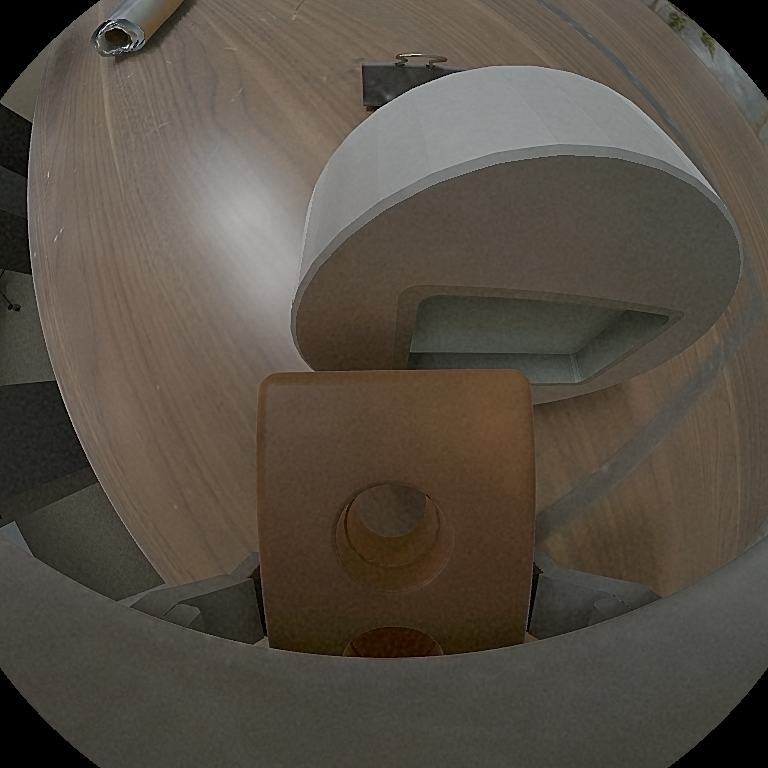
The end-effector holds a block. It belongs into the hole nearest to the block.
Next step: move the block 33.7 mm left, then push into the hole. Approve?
Not yet. That move goes the wrong way. Swing the block's tail end 2° right and 7° toward the camera, pivoting on its leading end. Move the block 33.7 mm right. Then push it straight in.
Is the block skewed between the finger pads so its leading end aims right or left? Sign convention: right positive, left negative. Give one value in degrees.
0
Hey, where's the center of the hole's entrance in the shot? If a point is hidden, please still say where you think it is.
(531, 353)
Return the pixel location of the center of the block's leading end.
(394, 387)
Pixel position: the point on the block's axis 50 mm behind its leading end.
(396, 588)
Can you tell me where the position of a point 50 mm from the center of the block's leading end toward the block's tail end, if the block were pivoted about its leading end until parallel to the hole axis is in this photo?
(398, 598)
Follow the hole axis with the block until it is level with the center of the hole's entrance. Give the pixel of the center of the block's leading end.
(393, 367)
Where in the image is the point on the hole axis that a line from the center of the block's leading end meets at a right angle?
(534, 372)
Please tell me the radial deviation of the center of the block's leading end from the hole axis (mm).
33.7 mm
